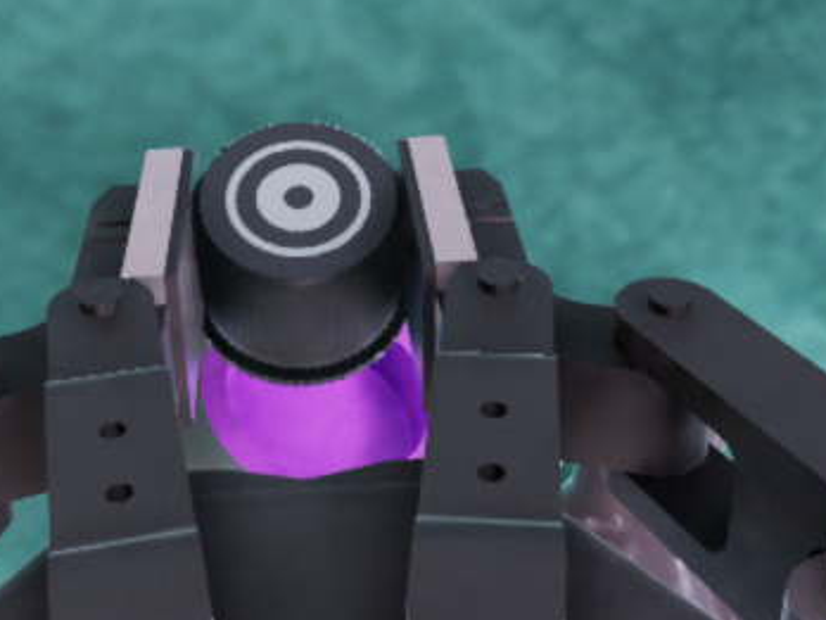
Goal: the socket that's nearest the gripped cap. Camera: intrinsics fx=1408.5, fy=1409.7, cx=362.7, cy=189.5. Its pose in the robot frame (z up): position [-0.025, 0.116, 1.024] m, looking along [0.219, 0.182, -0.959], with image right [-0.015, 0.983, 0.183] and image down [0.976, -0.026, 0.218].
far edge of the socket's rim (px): (353, 316)
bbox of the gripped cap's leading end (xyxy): [191, 202, 411, 387]
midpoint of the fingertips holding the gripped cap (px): (299, 224)
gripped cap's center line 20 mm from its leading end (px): (298, 206)
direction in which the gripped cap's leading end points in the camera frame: [-0.01, 0.61, 0.79]
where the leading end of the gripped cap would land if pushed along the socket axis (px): (270, 389)
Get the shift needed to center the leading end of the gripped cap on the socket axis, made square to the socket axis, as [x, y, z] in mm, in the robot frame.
[1.1, 9.3, -0.3]
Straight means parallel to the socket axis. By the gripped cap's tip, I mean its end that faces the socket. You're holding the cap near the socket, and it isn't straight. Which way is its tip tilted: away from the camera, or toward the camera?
away
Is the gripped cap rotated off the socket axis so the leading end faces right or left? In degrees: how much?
right, 11°
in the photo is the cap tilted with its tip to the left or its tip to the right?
right
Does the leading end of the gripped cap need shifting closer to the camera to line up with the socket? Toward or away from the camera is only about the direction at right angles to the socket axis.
no
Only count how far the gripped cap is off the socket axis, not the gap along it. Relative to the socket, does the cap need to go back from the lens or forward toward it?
Back from the lens, 3.2 mm.
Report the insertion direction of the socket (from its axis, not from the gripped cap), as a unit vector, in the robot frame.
[0.81, -0.11, -0.57]
